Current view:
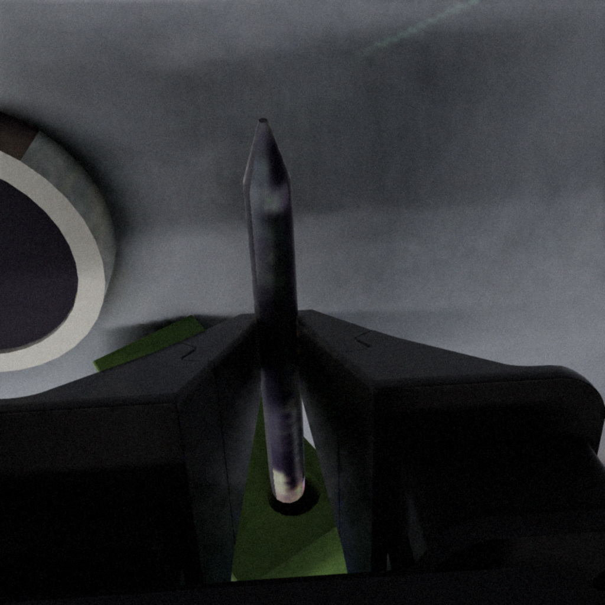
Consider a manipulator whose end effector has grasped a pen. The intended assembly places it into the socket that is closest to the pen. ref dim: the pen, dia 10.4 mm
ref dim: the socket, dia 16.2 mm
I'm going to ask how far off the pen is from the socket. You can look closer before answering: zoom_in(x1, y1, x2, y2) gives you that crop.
zoom_in(220, 360, 400, 540)
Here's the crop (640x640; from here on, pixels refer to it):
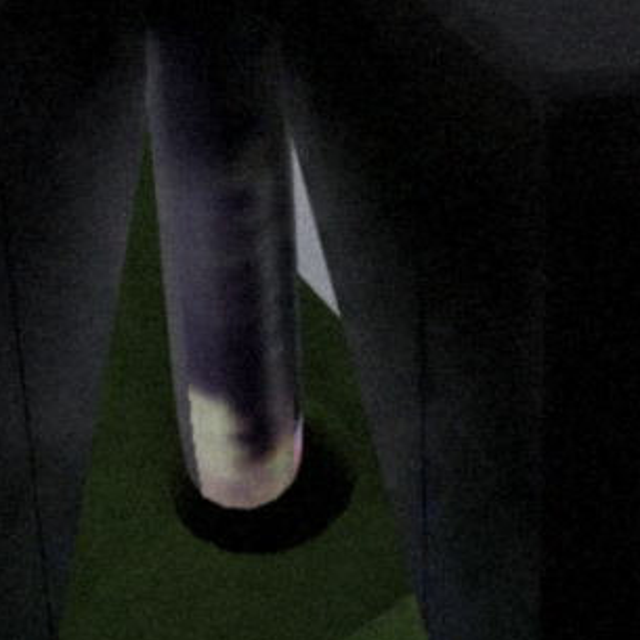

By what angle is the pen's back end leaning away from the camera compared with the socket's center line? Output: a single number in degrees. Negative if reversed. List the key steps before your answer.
Leading end at [243, 463]
50 mm back along its center line: [218, 92]
If it were straight, that would be at [165, 31]
The difference has a component of 64.1 px closer to the camera
At about 10.18 px/mm, that's 64.1 / 10.18 = 6.3 mm
Its back end leans asin(6.3 / 50) = 7° that way, so its leading end points farther from the camera
=> -7

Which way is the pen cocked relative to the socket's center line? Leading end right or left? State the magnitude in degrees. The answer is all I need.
left, 3 degrees
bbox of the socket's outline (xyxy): [167, 391, 358, 553]
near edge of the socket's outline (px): [277, 553]
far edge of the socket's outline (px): [248, 392]
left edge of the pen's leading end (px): [186, 472]
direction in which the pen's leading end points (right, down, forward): [0.02, 0.71, 0.71]
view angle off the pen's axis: 29 degrees

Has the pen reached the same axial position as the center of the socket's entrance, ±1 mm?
yes
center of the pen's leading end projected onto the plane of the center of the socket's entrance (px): [244, 467]
